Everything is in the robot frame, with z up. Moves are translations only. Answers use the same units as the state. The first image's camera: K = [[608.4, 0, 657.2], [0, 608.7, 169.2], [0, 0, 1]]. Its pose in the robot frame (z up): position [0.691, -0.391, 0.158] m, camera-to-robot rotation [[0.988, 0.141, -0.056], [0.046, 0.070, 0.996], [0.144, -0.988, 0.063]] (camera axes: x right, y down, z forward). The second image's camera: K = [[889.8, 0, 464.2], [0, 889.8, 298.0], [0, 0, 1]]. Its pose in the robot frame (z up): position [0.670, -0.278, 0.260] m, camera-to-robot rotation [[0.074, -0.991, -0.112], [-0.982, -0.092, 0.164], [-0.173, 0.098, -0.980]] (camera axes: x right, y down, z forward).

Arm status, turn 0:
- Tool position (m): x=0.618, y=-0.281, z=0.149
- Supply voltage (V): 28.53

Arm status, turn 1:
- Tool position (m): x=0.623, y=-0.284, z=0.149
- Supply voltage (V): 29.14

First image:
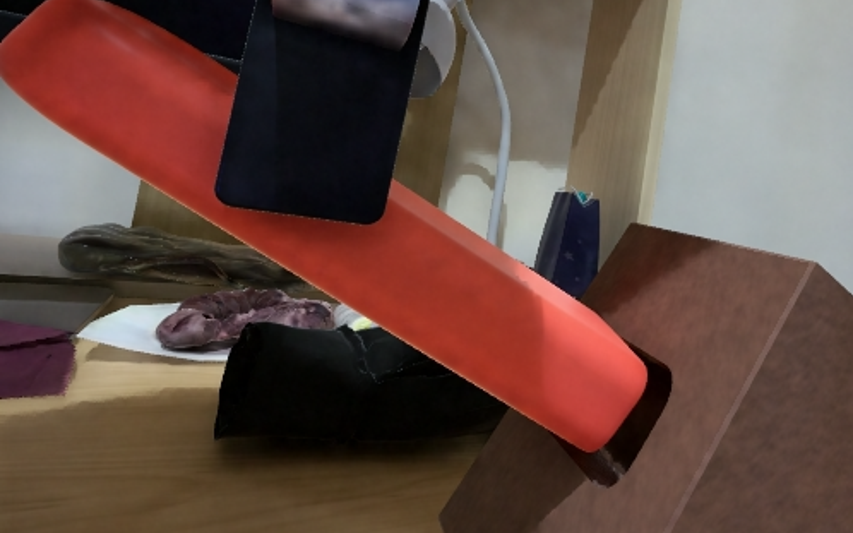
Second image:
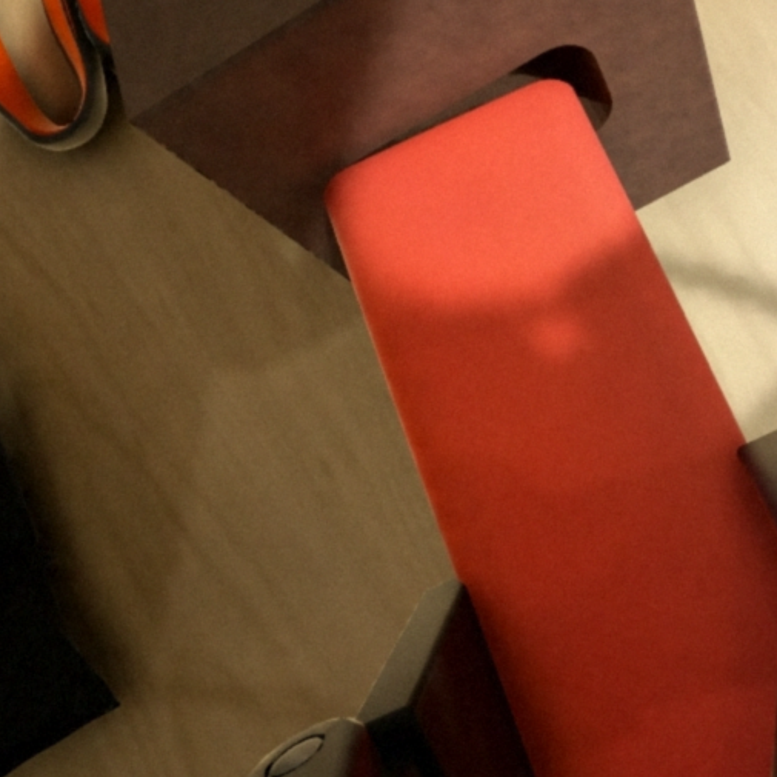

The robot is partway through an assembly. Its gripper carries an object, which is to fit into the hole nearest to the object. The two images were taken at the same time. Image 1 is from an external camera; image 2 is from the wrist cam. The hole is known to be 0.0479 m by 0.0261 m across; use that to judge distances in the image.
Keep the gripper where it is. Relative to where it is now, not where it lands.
x=0.000, y=0.000, z=0.000
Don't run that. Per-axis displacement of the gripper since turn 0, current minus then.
x=0.005, y=-0.003, z=0.000
